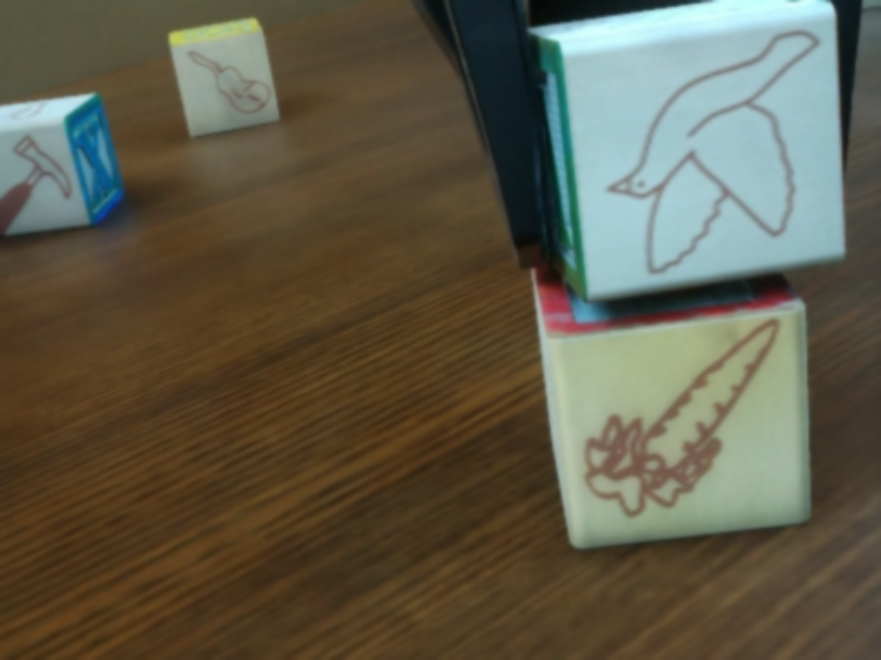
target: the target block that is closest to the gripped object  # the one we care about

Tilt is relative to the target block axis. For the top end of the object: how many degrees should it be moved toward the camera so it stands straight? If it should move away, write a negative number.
+6°
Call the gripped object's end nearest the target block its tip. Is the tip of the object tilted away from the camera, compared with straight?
No
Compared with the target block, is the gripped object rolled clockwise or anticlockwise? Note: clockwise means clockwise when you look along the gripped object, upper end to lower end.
Anticlockwise
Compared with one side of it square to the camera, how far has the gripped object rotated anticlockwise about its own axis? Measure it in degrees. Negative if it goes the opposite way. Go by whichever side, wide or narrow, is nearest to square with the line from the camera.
+15
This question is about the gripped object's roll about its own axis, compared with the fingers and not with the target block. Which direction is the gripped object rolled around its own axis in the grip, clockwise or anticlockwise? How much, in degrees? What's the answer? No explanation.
7° anticlockwise
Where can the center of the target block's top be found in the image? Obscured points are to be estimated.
(656,277)
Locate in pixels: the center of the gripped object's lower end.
(680,258)
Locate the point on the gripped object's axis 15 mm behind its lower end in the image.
(671,138)
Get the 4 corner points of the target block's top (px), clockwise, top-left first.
(528,254), (749,224), (810,306), (545,340)
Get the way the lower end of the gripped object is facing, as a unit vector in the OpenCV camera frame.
[0.13, 0.95, 0.29]
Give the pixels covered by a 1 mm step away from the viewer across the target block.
2.9
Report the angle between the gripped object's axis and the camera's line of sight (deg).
75
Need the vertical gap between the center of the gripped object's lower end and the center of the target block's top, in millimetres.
2.1
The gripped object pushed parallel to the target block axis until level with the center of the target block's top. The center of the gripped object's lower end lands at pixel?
(681,274)
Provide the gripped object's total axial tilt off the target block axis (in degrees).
6
